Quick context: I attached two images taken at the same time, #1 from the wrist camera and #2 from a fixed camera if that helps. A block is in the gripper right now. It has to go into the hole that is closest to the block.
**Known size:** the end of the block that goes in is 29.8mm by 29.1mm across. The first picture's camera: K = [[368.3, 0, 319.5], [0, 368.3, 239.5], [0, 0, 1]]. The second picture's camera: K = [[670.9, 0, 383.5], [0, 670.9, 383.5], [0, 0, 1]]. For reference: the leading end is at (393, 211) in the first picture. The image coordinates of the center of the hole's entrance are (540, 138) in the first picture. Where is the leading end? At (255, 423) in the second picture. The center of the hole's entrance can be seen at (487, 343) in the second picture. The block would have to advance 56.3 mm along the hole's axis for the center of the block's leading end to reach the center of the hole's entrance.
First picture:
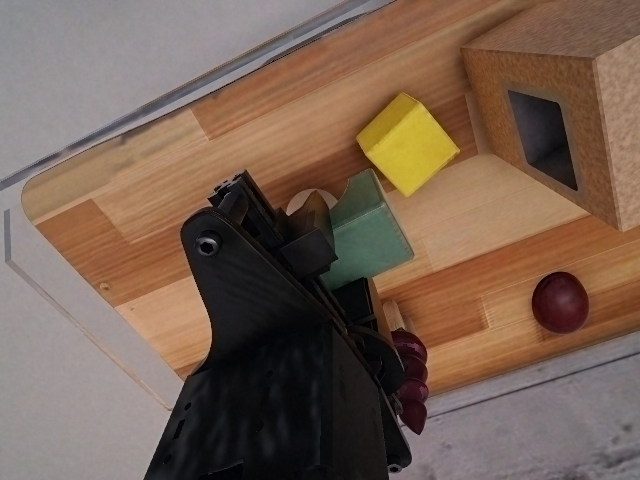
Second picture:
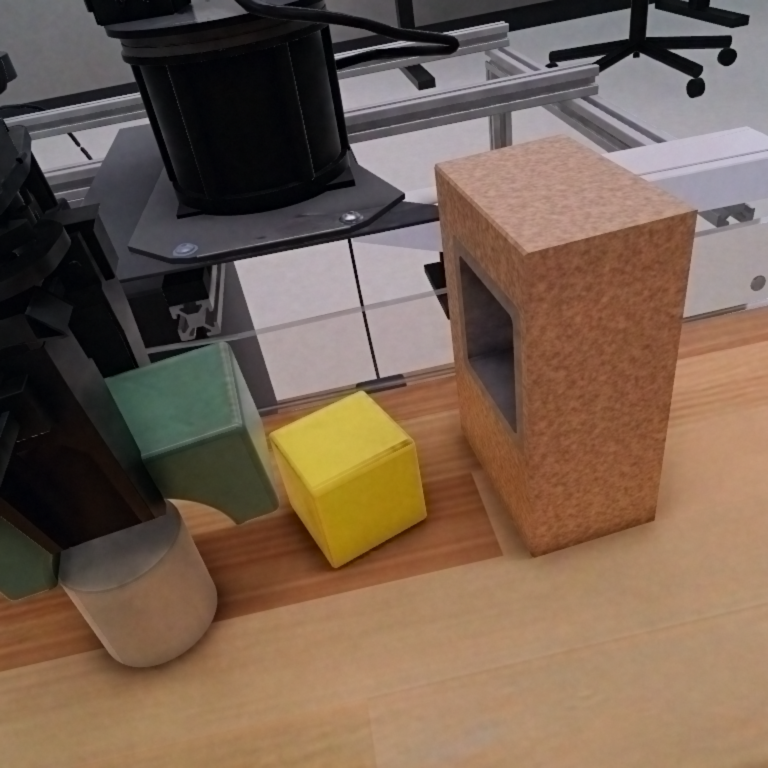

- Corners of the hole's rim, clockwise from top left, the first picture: (506, 89), (559, 103), (578, 192), (527, 163)
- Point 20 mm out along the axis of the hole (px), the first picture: (485, 165)
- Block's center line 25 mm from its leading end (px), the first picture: (337, 238)
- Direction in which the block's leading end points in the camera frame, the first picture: [0.87, -0.43, -0.25]
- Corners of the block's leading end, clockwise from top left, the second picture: (227, 336), (263, 422), (283, 511), (244, 425)
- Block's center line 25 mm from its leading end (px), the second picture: (146, 459)
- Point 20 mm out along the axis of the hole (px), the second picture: (405, 365)
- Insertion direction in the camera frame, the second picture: [0.96, -0.26, 0.11]
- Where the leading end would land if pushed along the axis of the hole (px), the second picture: (490, 359)
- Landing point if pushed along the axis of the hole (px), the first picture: (535, 139)

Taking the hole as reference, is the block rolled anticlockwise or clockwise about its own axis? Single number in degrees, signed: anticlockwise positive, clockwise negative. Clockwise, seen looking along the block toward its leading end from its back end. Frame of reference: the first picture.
-6

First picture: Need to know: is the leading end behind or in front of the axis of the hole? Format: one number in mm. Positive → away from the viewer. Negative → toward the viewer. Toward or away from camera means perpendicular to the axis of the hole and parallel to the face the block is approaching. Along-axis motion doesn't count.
4.0

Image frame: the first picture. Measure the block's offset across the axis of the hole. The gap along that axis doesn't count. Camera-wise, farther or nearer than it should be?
Farther

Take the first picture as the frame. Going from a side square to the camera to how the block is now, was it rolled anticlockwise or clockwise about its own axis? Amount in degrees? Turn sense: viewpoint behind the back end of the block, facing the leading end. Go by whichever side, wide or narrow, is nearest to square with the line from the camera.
Clockwise, 34°

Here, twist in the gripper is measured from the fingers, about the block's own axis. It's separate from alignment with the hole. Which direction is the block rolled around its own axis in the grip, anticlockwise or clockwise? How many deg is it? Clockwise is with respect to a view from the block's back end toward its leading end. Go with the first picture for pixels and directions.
Clockwise, 8°

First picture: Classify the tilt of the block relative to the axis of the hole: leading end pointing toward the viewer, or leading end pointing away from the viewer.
Toward

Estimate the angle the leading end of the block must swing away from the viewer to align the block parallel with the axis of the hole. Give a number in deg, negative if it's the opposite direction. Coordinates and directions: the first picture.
3

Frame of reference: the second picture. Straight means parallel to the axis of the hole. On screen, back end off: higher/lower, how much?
Lower, 3°

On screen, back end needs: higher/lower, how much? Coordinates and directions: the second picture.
Higher, 3°

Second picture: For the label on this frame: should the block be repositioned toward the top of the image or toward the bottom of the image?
Top

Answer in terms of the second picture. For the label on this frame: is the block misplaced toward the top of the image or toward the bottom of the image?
Bottom
